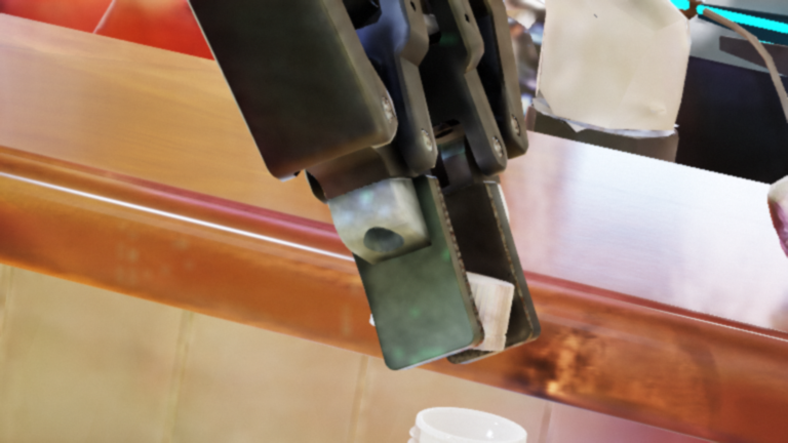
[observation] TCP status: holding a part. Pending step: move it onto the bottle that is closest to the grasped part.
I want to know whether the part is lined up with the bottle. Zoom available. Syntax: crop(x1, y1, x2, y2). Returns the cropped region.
crop(270, 123, 590, 443)
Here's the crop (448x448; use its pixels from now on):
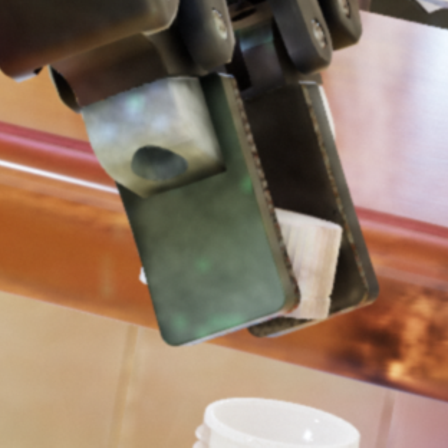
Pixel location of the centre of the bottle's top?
(283, 422)
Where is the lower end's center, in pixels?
(233, 299)
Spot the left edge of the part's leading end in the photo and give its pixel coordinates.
(138, 279)
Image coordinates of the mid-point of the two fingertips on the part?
(278, 327)
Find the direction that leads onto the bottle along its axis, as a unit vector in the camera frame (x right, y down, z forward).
[-0.17, 0.96, 0.22]
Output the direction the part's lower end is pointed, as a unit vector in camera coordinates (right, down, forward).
[-0.20, 0.98, 0.06]
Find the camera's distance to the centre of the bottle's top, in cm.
62.0 cm
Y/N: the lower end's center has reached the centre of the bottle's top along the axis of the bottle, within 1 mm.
no
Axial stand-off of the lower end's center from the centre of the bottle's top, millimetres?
18.1 mm
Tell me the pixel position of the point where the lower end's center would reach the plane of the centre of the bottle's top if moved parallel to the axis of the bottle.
(213, 407)
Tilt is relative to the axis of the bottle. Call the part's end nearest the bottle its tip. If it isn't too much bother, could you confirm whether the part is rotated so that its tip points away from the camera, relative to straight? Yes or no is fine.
No
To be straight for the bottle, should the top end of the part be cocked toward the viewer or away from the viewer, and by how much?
Toward the viewer, 9°
